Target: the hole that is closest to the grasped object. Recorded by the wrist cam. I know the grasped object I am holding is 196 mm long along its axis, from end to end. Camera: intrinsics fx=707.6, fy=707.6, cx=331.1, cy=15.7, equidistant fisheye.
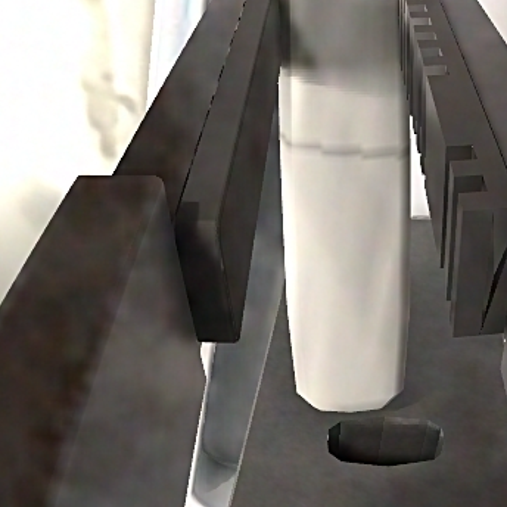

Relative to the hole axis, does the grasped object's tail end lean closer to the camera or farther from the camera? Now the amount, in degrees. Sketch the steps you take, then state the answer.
Leading end at [350, 403]
50 mm back along its center line: [348, 181]
If it were straight, that would be at [371, 183]
The difference has a component of 0.6 px farther from the camera
At about 3.49 px/mm, that's 0.6 / 3.49 = 0.2 mm
Its tail end leans asin(0.2 / 50) = 0° that way
Answer: 0 degrees

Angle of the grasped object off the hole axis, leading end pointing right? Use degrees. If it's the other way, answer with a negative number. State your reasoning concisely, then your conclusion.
Leading end at [350, 403]
50 mm back along its center line: [348, 181]
If it were straight, that would be at [371, 183]
The difference has a component of 23.0 px left
At about 6.7 px/mm, that's 23.0 / 6.7 = 3.4 mm
Its tail end leans asin(3.4 / 50) = 4° that way, so its leading end points right
Answer: 4

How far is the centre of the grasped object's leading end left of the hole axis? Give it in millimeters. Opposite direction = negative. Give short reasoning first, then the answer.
Leading end at [350, 403], hole at [386, 440]
Gap along the axis ≈ 10.6 mm
Pushed straight in, it lands at [346, 436]
Its miss has a component of 40.0 px left
Scale that way ≈ 5.1 px/mm
Offset = 40.0 / 5.1 = 7.8 mm
Answer: 7.8
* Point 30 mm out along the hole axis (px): [403, 336]
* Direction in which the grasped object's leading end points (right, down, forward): [0.02, 0.95, 0.30]
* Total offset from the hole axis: 7.8 mm
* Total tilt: 4 degrees
